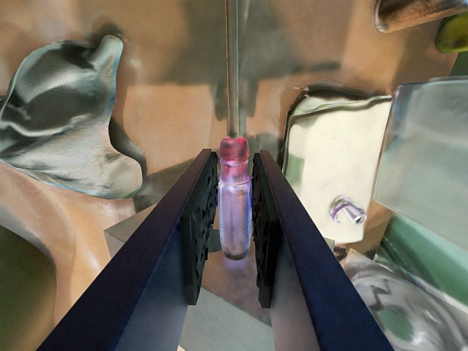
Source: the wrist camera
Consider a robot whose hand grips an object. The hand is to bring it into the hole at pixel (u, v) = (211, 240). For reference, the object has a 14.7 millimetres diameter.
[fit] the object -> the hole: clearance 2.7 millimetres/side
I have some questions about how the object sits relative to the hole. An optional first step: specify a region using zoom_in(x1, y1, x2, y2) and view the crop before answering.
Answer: zoom_in(150, 180, 320, 350)
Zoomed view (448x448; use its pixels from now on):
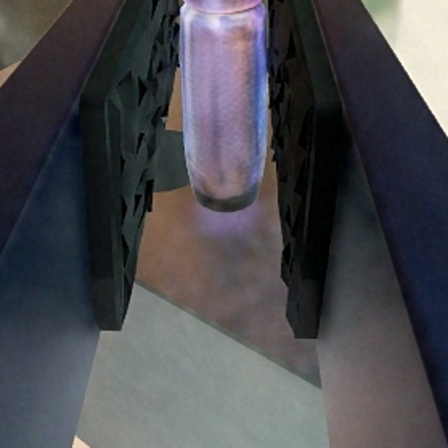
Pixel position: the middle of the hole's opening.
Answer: (161, 158)
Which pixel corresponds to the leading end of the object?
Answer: (226, 193)
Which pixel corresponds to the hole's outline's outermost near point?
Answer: (160, 192)
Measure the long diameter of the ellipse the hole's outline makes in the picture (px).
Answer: 97
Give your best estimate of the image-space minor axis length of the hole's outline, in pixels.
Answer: 61
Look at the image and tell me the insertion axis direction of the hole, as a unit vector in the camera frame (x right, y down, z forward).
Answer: [0.02, 0.93, 0.36]
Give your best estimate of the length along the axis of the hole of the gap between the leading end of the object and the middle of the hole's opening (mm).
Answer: 1
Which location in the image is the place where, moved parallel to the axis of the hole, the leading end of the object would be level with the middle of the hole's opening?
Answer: (226, 199)
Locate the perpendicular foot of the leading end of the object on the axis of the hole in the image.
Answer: (160, 153)
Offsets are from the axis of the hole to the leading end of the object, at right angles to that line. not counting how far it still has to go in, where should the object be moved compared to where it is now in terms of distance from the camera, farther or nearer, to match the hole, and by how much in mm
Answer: farther, 13 mm
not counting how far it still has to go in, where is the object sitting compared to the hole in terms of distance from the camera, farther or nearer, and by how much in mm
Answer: nearer, 13 mm
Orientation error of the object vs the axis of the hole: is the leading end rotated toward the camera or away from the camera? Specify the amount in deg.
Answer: 0°
